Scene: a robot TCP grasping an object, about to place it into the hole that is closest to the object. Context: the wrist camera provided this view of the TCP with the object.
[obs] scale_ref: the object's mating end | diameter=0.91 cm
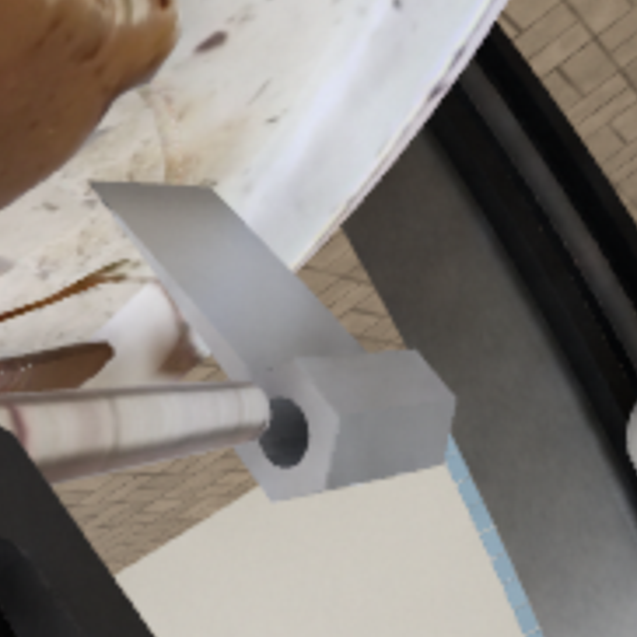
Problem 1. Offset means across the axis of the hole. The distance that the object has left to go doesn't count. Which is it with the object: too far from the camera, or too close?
Too far from the camera, 2.0 mm.
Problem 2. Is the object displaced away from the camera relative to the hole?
Yes
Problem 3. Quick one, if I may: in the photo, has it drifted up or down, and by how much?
Up, 3.6 mm
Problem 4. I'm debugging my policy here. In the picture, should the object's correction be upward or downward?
Downward
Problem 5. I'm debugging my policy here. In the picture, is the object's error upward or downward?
Upward
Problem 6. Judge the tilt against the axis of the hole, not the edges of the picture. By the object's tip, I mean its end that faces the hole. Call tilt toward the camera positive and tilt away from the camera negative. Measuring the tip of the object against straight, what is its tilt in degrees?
-14°
